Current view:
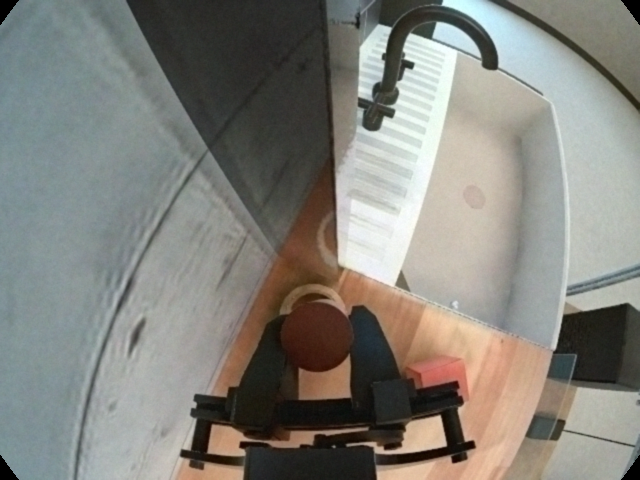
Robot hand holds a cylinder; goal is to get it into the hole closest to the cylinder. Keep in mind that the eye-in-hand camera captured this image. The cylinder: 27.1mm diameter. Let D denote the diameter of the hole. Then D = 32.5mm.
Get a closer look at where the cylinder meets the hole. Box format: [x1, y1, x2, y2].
[280, 250, 420, 390]
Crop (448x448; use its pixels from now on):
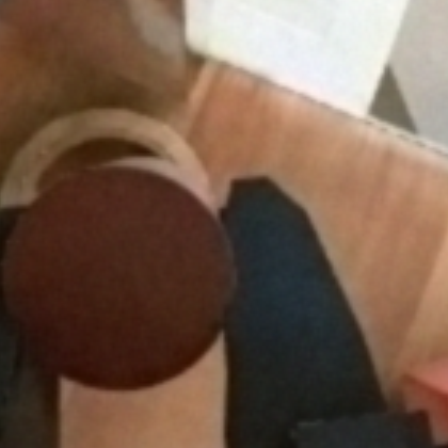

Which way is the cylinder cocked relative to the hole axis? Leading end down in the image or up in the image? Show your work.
Leading end at (141, 233)
50 mm back along its center line: (117, 280)
If it were straight, that would be at (140, 232)
The difference has a component of 47.6 px down in the image
At about 8.49 px/mm, that's 47.6 / 8.49 = 5.6 mm
Its back end leans asin(5.6 / 50) = 6° that way, so its leading end points up in the image
Answer: Up

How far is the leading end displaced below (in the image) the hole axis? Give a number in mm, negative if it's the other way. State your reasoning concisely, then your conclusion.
Leading end at (141, 233), hole at (105, 214)
Gap along the axis ≈ 9.6 mm
Pushed straight in, it lands at (142, 233)
Its miss has a component of 19.1 px down in the image
Scale that way ≈ 5.33 px/mm
Offset = 19.1 / 5.33 = 3.6 mm
Answer: 3.6

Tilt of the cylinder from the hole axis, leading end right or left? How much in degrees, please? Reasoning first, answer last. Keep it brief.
Leading end at (141, 233)
50 mm back along its center line: (117, 280)
If it were straight, that would be at (140, 232)
The difference has a component of 23.3 px left
At about 8.66 px/mm, that's 23.3 / 8.66 = 2.7 mm
Its back end leans asin(2.7 / 50) = 3° that way, so its leading end points right
Answer: Right, 3°

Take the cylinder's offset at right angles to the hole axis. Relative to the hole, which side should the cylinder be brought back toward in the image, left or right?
Left

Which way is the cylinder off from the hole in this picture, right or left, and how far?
Right, 6.8 mm

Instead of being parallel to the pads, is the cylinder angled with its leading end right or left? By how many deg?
0°

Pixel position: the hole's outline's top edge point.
(105, 127)

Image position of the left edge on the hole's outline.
(17, 213)

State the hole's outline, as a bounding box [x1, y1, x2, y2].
[18, 128, 193, 301]

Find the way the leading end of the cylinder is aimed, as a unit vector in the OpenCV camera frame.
[0.07, 0.20, 0.98]
